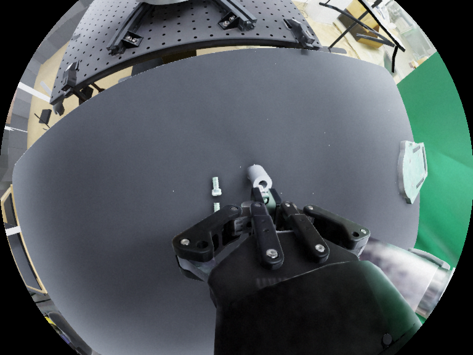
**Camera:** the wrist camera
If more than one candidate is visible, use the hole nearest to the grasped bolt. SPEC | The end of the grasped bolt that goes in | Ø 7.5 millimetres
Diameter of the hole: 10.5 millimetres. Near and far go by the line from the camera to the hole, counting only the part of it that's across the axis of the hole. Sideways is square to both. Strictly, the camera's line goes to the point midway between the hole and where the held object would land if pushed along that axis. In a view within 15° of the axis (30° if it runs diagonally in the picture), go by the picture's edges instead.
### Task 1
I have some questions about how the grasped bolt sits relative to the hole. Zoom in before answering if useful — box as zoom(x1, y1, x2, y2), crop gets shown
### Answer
zoom(220, 150, 320, 250)
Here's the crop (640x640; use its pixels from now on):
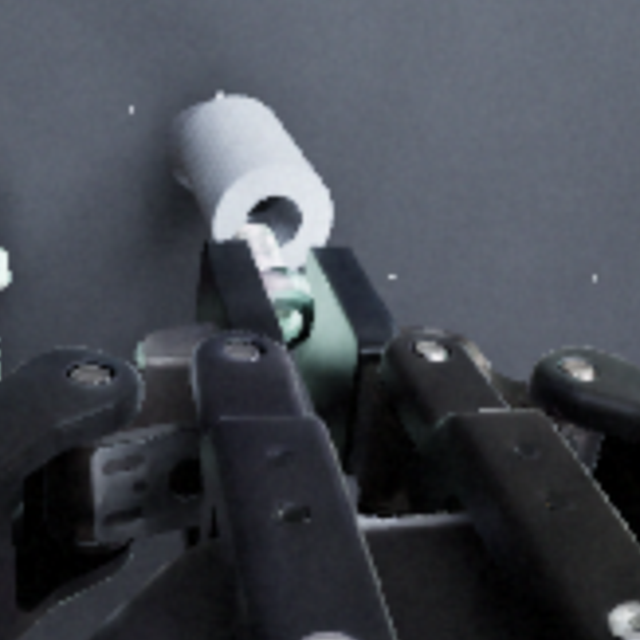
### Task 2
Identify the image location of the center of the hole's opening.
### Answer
(273, 222)
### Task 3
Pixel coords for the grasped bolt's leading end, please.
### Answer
(252, 241)
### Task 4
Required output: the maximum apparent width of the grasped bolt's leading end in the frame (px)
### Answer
43 px
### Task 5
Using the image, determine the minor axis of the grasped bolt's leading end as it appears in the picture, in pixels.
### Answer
35 px
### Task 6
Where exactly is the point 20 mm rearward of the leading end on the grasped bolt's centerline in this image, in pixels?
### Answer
(277, 310)
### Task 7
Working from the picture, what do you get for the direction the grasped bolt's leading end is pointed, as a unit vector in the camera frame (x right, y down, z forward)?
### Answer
[-0.08, -0.49, 0.87]
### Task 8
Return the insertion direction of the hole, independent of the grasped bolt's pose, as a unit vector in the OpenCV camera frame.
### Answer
[-0.10, -0.40, 0.91]
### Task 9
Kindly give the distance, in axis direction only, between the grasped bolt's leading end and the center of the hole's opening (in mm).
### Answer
3.3 mm
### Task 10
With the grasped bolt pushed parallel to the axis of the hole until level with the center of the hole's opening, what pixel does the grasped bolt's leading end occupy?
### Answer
(248, 233)
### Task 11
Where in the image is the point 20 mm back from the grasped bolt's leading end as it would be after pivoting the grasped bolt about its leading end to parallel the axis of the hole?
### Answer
(281, 299)
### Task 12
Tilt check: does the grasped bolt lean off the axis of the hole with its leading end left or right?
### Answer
right
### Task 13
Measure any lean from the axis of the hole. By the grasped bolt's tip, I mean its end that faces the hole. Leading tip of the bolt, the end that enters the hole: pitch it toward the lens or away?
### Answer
Away
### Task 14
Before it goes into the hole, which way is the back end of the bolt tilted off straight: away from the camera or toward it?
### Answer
The back end is tilted 4° away from the camera.
